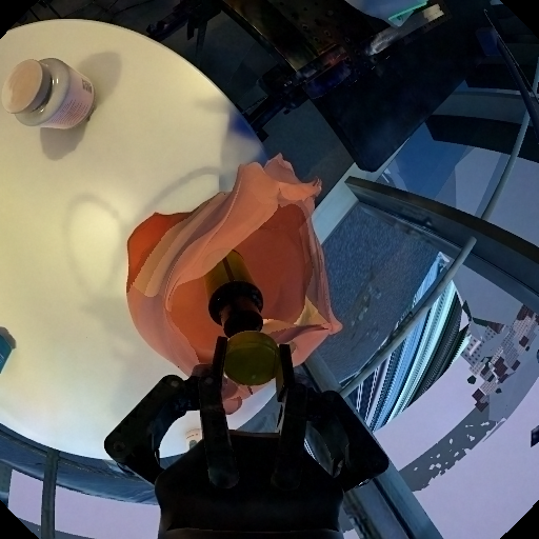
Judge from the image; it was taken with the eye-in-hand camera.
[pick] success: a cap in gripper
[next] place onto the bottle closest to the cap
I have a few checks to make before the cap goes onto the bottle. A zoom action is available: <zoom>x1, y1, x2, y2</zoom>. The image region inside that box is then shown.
<zoom>210, 270, 320, 380</zoom>
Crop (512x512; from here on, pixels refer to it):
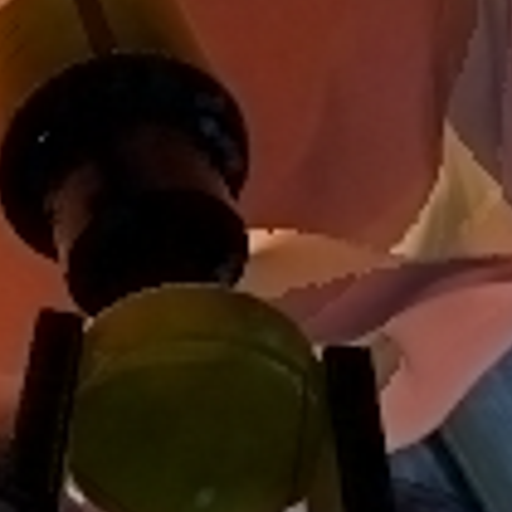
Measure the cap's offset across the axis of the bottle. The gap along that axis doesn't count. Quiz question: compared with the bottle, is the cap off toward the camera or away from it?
Away from it
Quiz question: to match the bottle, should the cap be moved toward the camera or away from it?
Toward it
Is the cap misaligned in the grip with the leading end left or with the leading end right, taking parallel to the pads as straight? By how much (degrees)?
Left, 1°
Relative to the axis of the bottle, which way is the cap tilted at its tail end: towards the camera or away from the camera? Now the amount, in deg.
Towards, 10°
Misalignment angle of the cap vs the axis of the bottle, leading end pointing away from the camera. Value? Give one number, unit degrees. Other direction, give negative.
10
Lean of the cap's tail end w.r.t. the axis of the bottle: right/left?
Left
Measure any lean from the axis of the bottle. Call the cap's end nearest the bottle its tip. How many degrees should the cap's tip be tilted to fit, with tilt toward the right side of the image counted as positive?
-13°
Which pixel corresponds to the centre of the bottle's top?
(158, 263)
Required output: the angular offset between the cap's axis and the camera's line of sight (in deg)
41°
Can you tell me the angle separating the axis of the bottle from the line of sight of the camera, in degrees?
43°
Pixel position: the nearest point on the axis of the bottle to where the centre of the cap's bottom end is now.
(196, 364)
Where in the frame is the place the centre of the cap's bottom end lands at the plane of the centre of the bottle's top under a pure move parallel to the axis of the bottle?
(157, 283)
